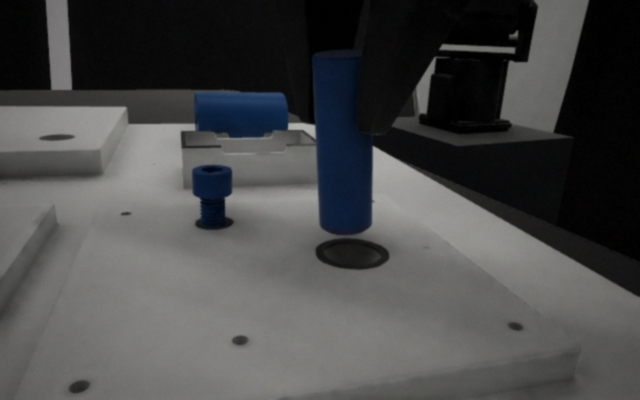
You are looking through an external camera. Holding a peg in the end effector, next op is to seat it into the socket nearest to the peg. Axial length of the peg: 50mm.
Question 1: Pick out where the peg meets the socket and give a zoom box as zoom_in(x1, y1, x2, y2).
zoom_in(220, 20, 490, 290)
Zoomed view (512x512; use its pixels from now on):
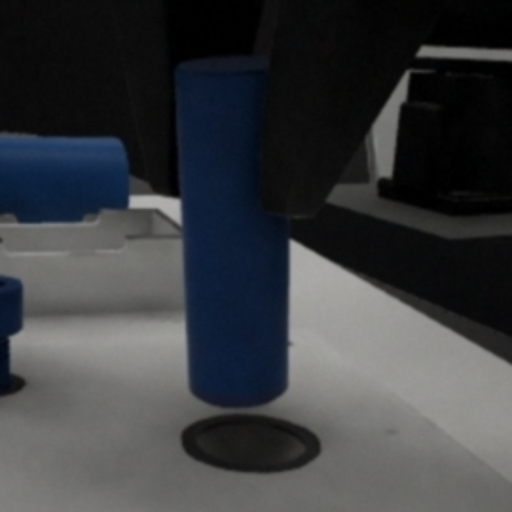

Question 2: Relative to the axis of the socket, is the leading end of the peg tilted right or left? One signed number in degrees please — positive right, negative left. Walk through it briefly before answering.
Leading end at (238, 386)
30 mm back along its center line: (234, 203)
If it were straight, that would be at (249, 198)
The difference has a component of 14.8 px left
At about 6.77 px/mm, that's 14.8 / 6.77 = 2.2 mm
Its tail end leans asin(2.2 / 30) = 4° that way, so its leading end points right
Final answer: 4

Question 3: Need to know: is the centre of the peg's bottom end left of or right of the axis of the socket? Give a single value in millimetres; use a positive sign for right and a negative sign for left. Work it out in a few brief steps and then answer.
Leading end at (238, 386), socket at (250, 441)
Gap along the axis ≈ 7.1 mm
Pushed straight in, it lands at (235, 426)
Its miss has a component of 15.9 px left
Scale that way ≈ 6.29 px/mm
Offset = 15.9 / 6.29 = 2.5 mm
Final answer: -2.5

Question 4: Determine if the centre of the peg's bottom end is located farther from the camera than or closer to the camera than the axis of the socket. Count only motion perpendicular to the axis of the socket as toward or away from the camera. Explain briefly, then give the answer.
Leading end at (238, 386), socket at (250, 441)
Gap along the axis ≈ 7.1 mm
Pushed straight in, it lands at (235, 426)
Its miss has a component of 13.3 px farther from the camera
Scale that way ≈ 2.54 px/mm
Offset = 13.3 / 2.54 = 5.2 mm
Final answer: farther

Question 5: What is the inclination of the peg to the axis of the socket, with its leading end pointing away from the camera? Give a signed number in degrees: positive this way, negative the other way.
6

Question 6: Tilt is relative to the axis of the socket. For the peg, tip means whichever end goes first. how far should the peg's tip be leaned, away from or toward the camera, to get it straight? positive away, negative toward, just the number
-6°

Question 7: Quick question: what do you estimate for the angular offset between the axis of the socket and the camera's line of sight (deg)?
66

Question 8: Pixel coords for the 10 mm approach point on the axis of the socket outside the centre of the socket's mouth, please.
(254, 381)
